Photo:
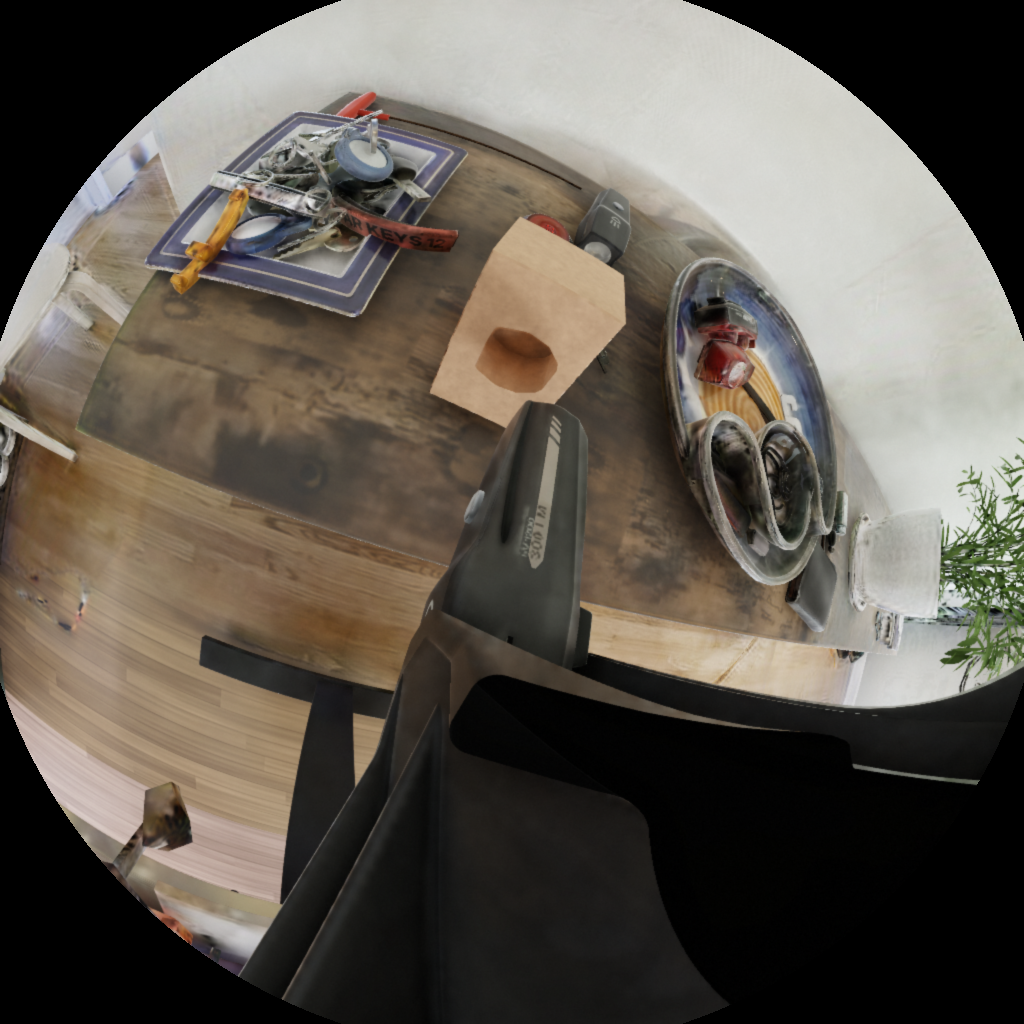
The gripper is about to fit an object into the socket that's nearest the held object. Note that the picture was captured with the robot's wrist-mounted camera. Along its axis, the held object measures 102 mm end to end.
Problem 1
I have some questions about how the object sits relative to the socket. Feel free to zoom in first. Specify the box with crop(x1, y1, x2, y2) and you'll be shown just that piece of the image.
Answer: crop(280, 200, 820, 740)
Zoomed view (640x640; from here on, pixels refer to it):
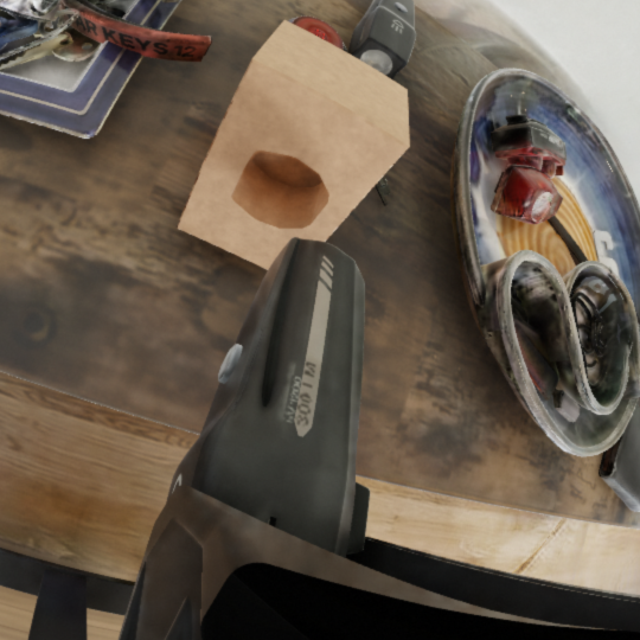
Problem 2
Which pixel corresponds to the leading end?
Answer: (312, 274)
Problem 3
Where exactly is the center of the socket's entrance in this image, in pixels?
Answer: (278, 192)
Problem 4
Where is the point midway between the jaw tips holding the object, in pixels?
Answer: (264, 531)
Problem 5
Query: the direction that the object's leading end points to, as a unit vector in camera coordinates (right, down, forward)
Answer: [0.19, -0.80, 0.57]
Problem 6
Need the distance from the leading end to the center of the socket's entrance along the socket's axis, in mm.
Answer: 30 mm
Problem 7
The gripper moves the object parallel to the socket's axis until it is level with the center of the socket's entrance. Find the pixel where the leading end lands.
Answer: (326, 209)
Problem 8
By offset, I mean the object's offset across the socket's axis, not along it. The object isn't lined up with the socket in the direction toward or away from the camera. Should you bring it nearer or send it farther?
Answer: Nearer
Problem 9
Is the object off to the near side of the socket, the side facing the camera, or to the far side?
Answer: far
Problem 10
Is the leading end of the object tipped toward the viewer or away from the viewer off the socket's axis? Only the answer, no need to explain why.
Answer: Away
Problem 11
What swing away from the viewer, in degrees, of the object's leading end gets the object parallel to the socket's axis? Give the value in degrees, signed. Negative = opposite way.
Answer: -6
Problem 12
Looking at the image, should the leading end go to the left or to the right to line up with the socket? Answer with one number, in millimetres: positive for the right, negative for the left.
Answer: -17
